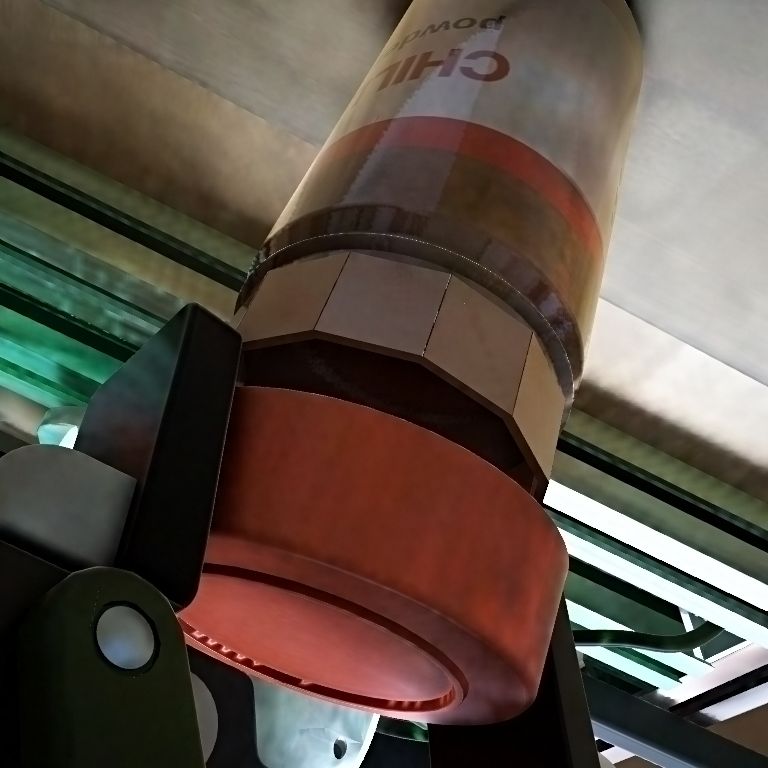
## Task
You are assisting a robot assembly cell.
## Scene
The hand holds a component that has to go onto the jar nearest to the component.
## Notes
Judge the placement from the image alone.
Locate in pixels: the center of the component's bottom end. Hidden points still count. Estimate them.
(350, 516)
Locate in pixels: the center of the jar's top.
(362, 463)
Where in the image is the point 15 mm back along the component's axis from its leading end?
(311, 624)
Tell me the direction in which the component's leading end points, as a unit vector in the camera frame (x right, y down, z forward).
[0.29, -0.79, 0.54]
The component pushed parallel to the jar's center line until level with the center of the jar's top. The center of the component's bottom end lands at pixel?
(368, 466)
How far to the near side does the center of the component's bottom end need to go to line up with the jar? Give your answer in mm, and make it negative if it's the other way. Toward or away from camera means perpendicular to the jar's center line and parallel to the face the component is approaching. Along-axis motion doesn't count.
0
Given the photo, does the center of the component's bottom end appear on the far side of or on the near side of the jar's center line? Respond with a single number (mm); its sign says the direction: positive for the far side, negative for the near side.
0
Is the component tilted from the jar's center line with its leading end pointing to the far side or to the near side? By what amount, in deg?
near side, 6.0°
